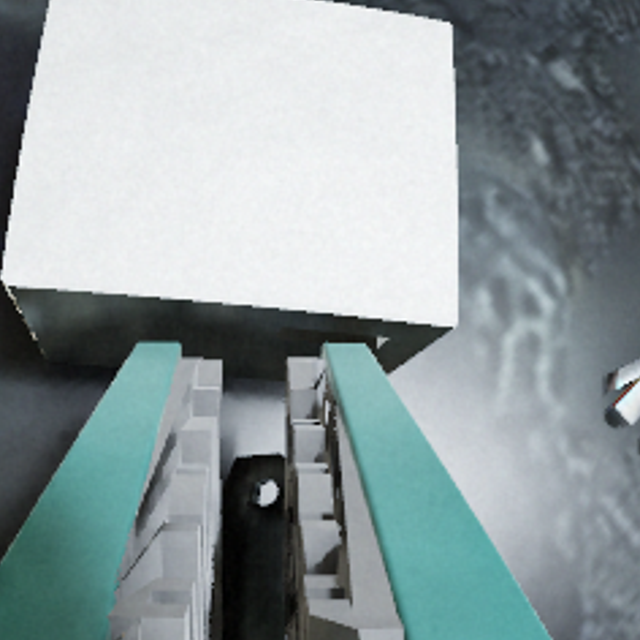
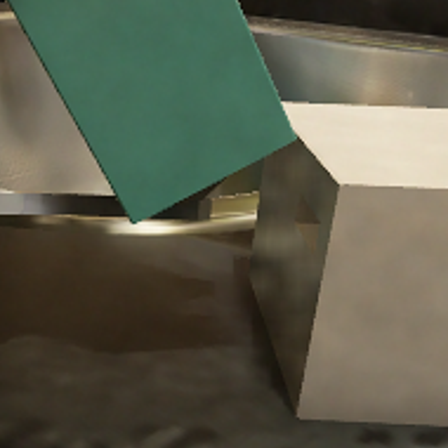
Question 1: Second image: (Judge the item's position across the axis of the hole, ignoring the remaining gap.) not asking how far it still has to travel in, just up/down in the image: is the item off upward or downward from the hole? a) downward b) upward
b
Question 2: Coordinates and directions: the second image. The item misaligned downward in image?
No
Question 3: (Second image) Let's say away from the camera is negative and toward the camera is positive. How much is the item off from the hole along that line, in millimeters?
-5.7 mm
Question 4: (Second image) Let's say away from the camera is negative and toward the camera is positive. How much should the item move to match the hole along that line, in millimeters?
+5.7 mm
